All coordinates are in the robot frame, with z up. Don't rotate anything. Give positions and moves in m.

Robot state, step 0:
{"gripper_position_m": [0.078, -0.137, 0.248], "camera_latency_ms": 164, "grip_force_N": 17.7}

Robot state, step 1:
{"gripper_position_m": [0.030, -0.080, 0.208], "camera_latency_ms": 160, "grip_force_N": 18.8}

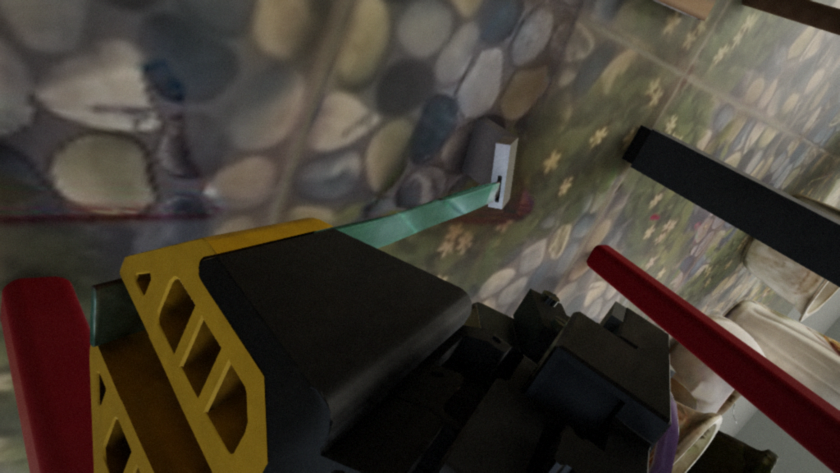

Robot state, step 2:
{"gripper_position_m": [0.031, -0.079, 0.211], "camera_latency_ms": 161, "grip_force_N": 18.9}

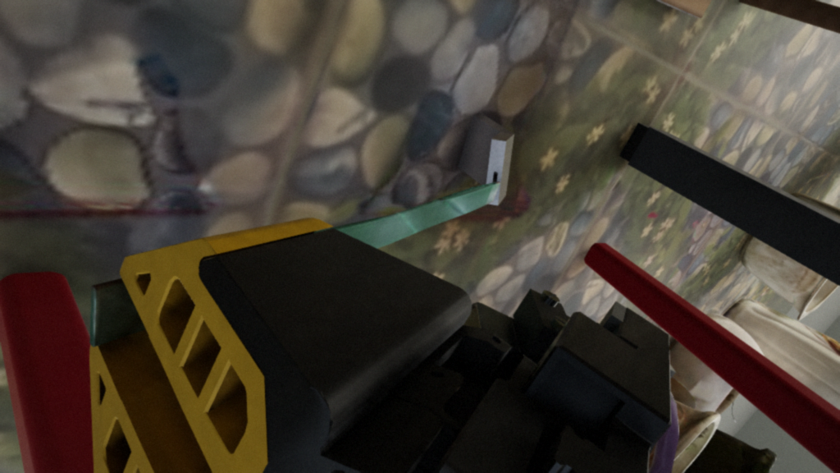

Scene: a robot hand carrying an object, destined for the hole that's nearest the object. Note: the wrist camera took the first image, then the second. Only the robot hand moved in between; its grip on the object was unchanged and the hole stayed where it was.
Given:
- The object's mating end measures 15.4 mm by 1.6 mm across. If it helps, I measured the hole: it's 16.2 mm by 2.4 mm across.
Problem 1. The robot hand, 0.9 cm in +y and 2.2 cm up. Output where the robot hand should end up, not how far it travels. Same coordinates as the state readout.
[0.031, -0.070, 0.233]
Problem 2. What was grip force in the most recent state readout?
18.9 N
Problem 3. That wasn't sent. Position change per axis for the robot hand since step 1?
[0.001, 0.001, 0.003]
